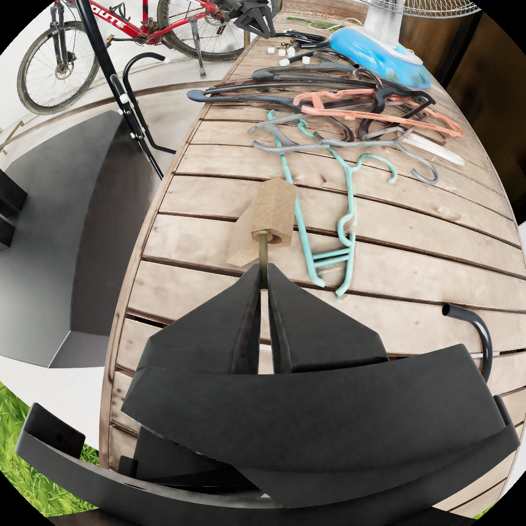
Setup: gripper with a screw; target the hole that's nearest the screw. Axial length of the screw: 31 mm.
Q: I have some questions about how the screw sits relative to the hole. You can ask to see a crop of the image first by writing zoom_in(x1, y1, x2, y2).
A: zoom_in(190, 190, 320, 320)
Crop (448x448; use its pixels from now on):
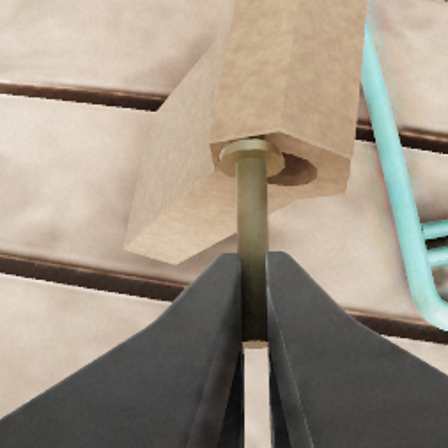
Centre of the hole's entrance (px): [280, 169]
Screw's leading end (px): [250, 147]
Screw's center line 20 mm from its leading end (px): [253, 270]
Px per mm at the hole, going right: 6.2
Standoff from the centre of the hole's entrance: 0.7 mm
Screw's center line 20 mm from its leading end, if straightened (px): [230, 269]
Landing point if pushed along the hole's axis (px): [251, 143]
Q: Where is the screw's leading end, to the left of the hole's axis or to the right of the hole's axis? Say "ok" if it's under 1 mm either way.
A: Left
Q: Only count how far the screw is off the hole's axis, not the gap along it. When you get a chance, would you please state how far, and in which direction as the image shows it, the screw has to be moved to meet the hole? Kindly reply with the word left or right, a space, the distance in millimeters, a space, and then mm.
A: right 5.1 mm
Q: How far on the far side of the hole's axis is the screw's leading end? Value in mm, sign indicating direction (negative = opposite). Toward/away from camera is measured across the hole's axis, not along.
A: -7.5
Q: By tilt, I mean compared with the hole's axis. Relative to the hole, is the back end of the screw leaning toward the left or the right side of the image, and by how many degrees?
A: Toward the right side, 9 degrees
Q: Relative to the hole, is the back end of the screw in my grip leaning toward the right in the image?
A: Yes
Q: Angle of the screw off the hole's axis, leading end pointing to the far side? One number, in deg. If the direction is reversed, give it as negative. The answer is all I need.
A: 1
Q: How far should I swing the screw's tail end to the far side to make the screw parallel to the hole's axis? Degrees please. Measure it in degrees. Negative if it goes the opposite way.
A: 1
